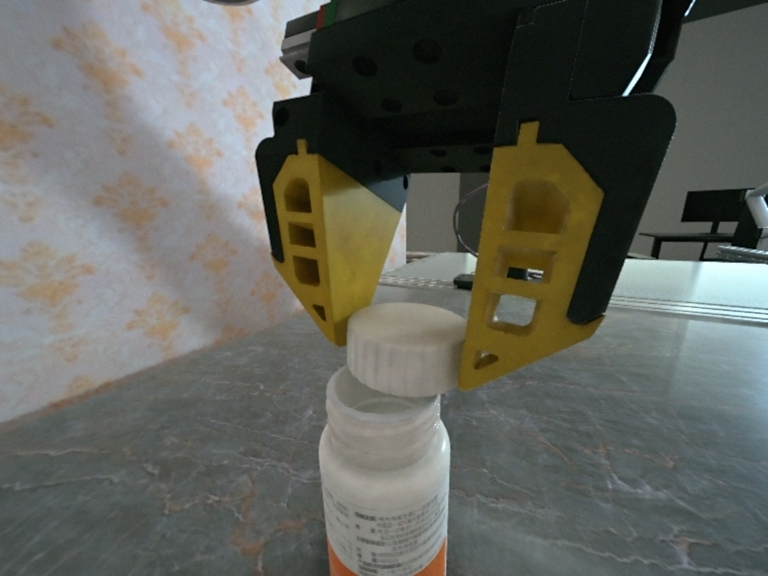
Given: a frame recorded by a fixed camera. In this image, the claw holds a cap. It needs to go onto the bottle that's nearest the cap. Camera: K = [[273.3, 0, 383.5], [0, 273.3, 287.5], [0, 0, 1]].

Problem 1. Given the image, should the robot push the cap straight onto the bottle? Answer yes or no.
No. Tilt the cap's upper end 3 deg left, pivoting on its bottom. Move the cap 8.2 mm left and 9.3 mm to the near side. Then push it straight on.
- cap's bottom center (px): (406, 359)
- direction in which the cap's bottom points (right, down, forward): [-0.03, 0.97, 0.26]
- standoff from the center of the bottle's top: 2.7 mm
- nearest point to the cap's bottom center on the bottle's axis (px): (382, 373)
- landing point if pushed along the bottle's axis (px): (406, 366)
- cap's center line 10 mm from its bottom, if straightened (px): (406, 333)
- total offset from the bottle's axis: 12.4 mm
